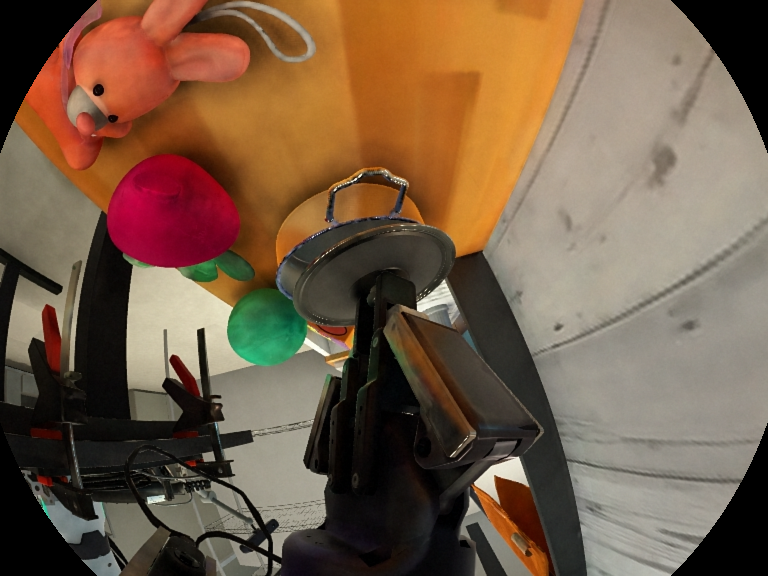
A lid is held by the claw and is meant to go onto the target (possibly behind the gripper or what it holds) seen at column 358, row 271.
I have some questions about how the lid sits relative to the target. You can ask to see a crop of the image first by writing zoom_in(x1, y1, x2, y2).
zoom_in(160, 100, 520, 460)
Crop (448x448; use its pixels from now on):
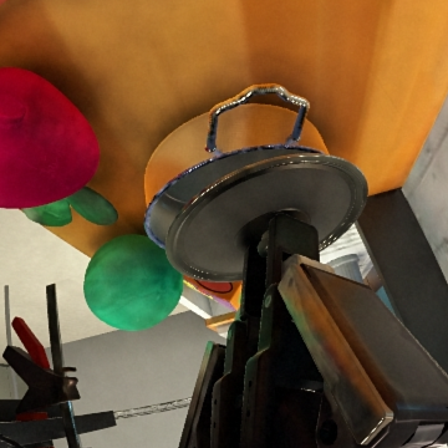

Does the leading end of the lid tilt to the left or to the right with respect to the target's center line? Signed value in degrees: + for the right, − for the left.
-3

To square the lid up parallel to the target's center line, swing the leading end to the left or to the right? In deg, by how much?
3° right

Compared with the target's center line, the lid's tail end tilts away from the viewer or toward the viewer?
Toward

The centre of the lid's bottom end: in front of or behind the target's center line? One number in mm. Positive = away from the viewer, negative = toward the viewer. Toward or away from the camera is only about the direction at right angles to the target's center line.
-1.4
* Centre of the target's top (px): (247, 212)
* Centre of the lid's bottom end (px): (270, 227)
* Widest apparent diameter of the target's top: 206 px
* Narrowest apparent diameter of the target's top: 97 px
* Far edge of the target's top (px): (259, 247)
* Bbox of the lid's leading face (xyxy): [164, 150, 365, 278]
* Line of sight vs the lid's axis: 61°
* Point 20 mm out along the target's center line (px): (257, 250)

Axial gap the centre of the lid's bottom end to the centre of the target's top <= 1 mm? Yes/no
No
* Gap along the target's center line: 11.5 mm
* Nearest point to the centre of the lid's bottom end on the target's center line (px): (253, 233)
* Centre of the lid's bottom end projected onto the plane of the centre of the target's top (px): (263, 206)
